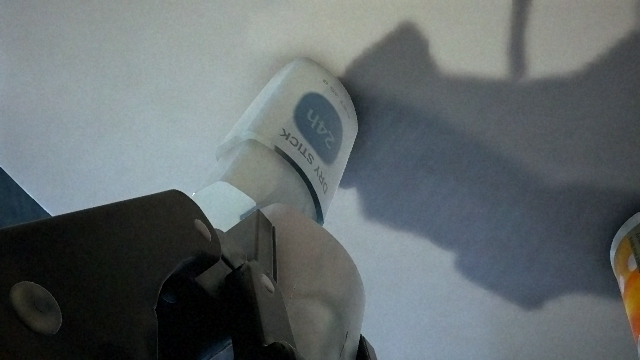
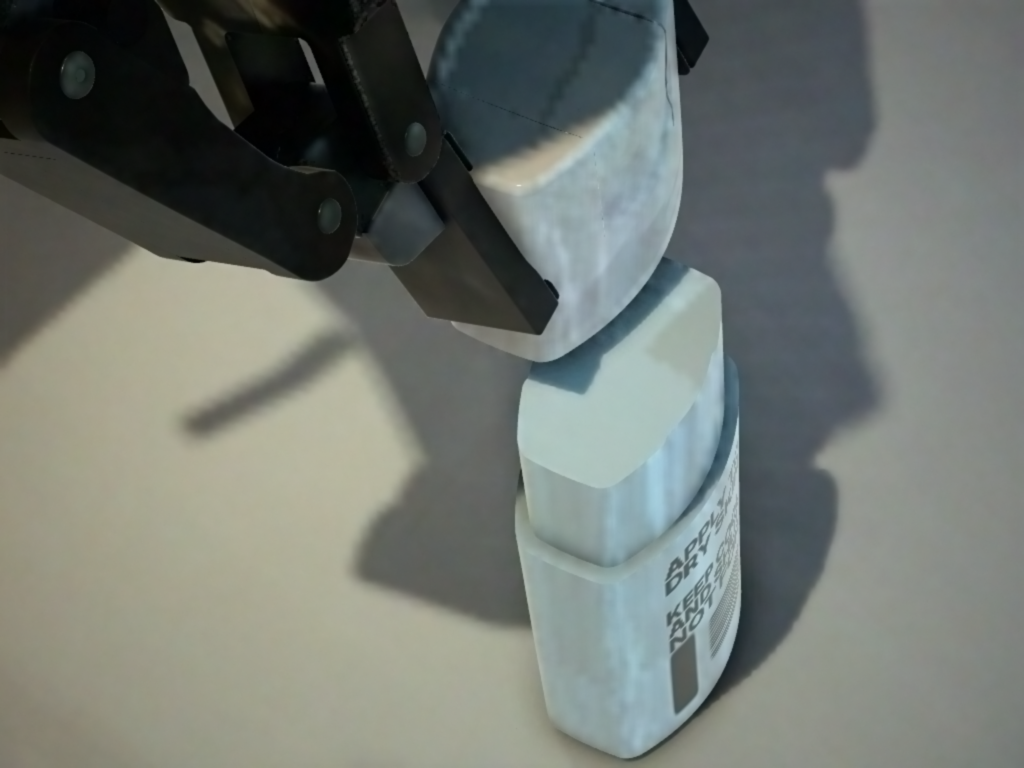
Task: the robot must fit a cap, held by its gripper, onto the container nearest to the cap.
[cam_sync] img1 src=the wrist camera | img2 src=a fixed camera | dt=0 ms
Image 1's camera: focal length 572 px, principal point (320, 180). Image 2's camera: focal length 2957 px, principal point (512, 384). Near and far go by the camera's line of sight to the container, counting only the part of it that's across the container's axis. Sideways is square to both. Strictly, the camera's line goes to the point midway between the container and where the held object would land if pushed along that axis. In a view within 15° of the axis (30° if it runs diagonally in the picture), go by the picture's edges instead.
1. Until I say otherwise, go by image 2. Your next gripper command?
Shift the cap 5.8 mm right and 20.0 mm towards the camera. Then guide it straight on.
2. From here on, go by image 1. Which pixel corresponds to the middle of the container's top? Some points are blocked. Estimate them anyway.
(244, 236)
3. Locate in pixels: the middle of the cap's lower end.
(303, 265)
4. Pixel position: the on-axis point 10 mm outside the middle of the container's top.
(232, 256)
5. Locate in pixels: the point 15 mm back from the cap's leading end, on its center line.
(290, 300)
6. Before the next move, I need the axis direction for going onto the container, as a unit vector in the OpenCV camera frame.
[0.23, -0.53, 0.82]
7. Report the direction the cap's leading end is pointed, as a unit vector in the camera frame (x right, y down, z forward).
[0.21, -0.53, 0.82]
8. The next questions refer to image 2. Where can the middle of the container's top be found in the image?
(619, 365)
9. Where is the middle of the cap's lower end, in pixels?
(566, 231)
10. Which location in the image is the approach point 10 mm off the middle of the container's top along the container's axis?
(616, 331)
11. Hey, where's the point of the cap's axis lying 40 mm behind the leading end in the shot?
(545, 74)
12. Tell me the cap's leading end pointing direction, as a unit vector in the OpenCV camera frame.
[0.09, 0.50, 0.86]
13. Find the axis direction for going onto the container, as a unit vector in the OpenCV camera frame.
[0.08, 0.48, 0.87]
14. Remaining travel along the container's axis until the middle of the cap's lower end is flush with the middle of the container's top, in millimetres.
6.6 mm
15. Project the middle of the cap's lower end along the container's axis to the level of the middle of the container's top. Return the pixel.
(568, 254)
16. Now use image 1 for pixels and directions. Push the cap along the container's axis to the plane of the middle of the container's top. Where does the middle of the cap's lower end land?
(308, 251)
